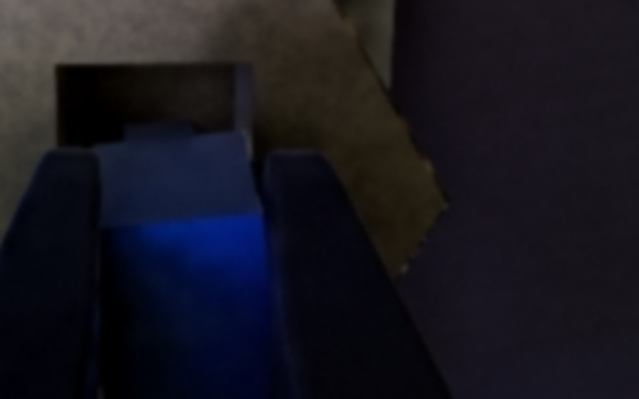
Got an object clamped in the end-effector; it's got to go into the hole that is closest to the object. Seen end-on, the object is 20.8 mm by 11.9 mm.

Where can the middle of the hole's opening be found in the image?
(154, 205)
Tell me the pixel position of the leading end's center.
(179, 208)
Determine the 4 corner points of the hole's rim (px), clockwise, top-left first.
(55, 64), (252, 62), (249, 339), (60, 341)
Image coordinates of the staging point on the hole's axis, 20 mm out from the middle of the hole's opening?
(161, 306)
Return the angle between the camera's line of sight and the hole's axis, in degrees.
21
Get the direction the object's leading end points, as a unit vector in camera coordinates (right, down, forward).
[0.04, -0.23, 0.97]
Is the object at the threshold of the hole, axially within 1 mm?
yes
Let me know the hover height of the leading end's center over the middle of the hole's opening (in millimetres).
1
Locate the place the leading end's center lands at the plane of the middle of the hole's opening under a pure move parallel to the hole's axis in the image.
(178, 205)
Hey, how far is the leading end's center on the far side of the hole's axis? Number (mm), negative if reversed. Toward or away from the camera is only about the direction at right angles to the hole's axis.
0
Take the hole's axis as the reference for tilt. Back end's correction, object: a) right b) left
a
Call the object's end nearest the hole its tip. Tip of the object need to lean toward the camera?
No
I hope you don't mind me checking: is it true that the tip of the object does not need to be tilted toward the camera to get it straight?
Yes
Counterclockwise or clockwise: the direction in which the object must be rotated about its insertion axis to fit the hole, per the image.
clockwise
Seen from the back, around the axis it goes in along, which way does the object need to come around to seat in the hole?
Clockwise
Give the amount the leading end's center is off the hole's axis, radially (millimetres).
2
